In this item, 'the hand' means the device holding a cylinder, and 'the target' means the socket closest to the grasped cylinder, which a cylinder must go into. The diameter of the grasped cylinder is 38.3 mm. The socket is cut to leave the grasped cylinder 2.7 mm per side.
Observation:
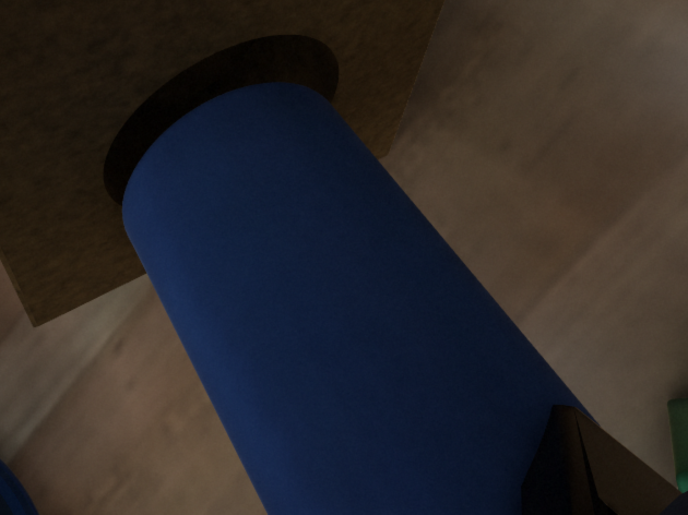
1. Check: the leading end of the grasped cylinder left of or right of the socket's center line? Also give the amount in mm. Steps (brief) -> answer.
Leading end at [235, 171], socket at [230, 129]
Gap along the axis ≈ 7.2 mm
Pushed straight in, it lands at [214, 139]
Its miss has a component of 18.1 px left
Scale that way ≈ 6.04 px/mm
Offset = 18.1 / 6.04 = 3.0 mm
=> Left, 3.0 mm
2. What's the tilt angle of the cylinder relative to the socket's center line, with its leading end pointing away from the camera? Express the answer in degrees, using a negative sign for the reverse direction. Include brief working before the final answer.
If it were straight, the cylinder would be seen about 64° from end-on
It's seen about 53° from end-on
Its rear end leans 64 - 53 = 11° towards the camera, so its leading end points away from the camera
=> 11
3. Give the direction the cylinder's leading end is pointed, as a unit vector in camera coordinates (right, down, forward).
[-0.55, -0.61, 0.57]
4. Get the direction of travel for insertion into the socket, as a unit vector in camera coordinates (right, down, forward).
[-0.56, -0.71, 0.42]
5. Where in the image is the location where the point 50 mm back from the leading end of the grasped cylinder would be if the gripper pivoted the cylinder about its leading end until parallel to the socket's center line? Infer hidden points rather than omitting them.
[412, 450]
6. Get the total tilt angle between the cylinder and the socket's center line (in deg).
10°
